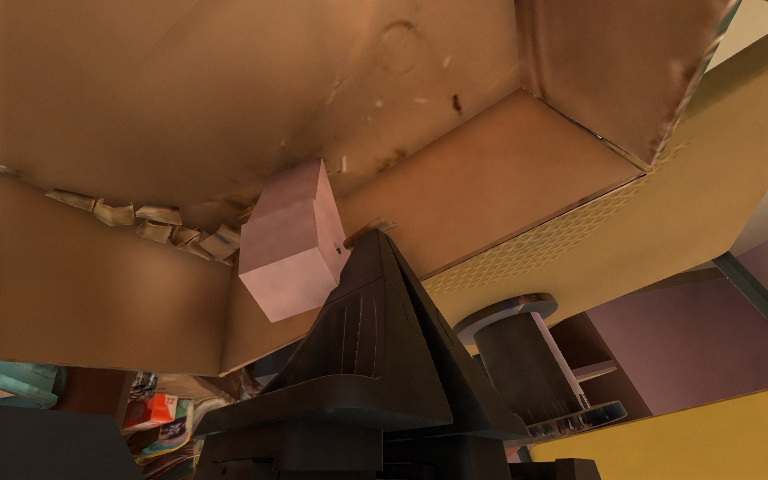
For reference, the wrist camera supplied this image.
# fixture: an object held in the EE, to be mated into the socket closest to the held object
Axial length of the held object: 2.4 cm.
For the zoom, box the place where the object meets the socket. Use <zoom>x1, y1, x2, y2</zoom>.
<zoom>300, 180, 410, 290</zoom>
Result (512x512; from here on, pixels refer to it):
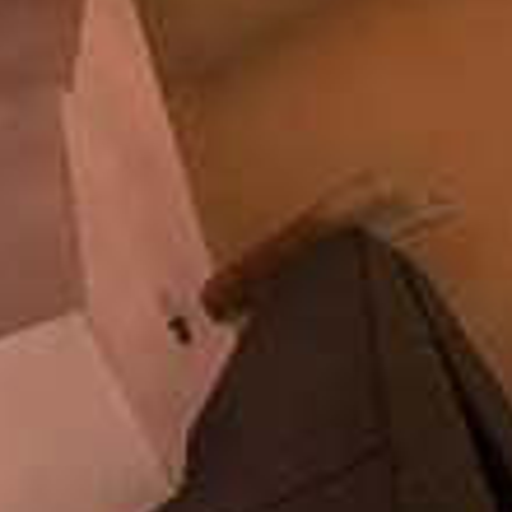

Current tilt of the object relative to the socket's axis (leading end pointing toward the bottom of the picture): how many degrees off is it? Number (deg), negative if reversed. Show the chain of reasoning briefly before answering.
Leading end at x=207, y=306
20 mm back along its center line: x=400, y=209
If it were straight, that would be at x=414, y=231
The difference has a component of 25.3 px toward the top of the picture
At about 11.36 px/mm, that's 25.3 / 11.36 = 2.2 mm
Its rear end leans asin(2.2 / 20) = 6° that way, so its leading end points toward the bottom of the picture
Final answer: +6

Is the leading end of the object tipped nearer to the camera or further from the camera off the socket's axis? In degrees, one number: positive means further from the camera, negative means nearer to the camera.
+8

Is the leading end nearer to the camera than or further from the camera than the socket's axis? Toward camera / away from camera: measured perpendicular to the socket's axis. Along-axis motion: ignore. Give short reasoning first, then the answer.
Leading end at x=207, y=306, socket at x=172, y=315
Gap along the axis ≈ 1.5 mm
Pushed straight in, it lands at x=192, y=312
Its miss has a component of 19.8 px further from the camera
Scale that way ≈ 2.78 px/mm
Offset = 19.8 / 2.78 = 7.1 mm
Final answer: further
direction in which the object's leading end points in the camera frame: [-0.87, 0.43, 0.23]
